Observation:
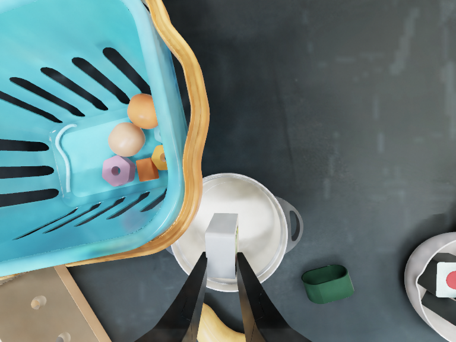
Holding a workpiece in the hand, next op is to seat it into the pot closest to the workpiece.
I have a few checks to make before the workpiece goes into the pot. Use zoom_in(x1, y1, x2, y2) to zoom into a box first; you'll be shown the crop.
zoom_in(120, 92, 370, 342)
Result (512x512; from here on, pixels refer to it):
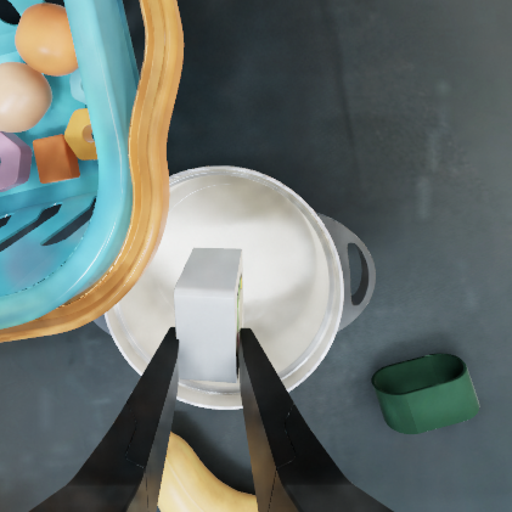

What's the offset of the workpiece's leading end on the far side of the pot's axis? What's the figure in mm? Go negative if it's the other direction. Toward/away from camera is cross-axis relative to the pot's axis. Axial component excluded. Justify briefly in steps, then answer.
Leading end at (219, 284), pot at (218, 288)
Gap along the axis ≈ 9.8 mm
Pushed straight in, it lands at (221, 277)
Its miss has a component of 11.1 px closer to the camera
Scale that way ≈ 2.11 px/mm
Offset = 11.1 / 2.11 = 5.3 mm
Answer: -5.3

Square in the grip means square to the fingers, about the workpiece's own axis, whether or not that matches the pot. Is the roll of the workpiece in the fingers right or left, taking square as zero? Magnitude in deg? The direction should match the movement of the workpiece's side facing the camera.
Left, 4 degrees

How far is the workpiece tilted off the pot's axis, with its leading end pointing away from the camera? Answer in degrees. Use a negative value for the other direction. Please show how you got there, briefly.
If it were straight, the workpiece would be seen about 20° from end-on
It's seen about 31° from end-on
Its rear end leans 31 - 20 = 11° farther from the camera, so its leading end points closer to the camera
Answer: -11

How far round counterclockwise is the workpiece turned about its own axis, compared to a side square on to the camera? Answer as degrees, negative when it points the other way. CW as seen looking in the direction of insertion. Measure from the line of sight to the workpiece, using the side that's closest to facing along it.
+15

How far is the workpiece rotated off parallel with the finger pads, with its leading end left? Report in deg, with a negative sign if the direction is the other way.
-9
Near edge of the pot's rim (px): (250, 173)
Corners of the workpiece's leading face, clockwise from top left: (194, 245), (242, 247), (243, 322), (197, 320)
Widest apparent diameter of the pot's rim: 241 px
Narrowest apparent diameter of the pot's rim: 232 px
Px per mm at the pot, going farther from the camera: 2.1
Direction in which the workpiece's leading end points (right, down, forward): [0.13, -0.21, 0.97]
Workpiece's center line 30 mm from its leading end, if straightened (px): (211, 313)
